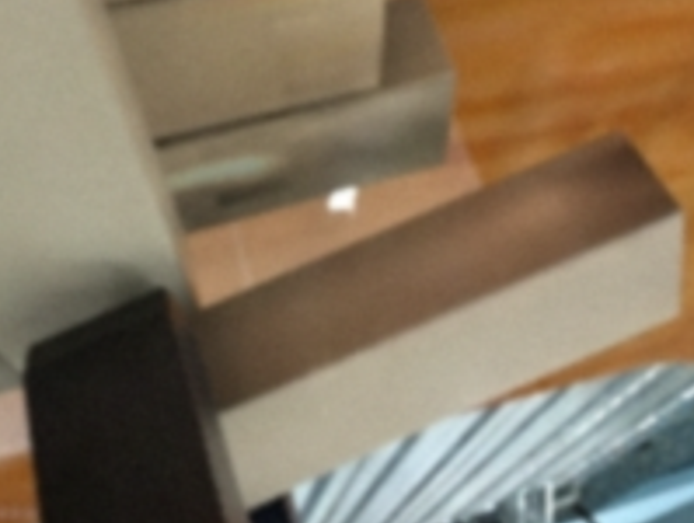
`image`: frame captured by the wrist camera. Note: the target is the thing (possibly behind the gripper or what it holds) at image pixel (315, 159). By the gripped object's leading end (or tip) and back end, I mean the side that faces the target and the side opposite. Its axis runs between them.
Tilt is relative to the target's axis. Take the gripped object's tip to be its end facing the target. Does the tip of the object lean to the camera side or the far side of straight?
It leans to the far side, by 14°.
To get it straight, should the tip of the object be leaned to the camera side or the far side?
Lean it 14° to the camera side.
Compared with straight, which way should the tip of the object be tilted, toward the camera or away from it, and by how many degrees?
Toward the camera, 14°
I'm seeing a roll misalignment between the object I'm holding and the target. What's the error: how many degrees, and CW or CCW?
9° CCW
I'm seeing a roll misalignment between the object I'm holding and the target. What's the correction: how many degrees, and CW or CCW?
9° CW
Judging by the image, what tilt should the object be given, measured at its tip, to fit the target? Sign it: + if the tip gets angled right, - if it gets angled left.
4°
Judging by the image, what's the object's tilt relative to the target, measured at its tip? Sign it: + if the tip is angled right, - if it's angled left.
-4°
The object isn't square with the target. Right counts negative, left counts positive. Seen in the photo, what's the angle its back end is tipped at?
-4°
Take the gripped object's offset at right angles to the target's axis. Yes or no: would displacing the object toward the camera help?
Yes
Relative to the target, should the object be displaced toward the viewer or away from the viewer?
Toward the viewer
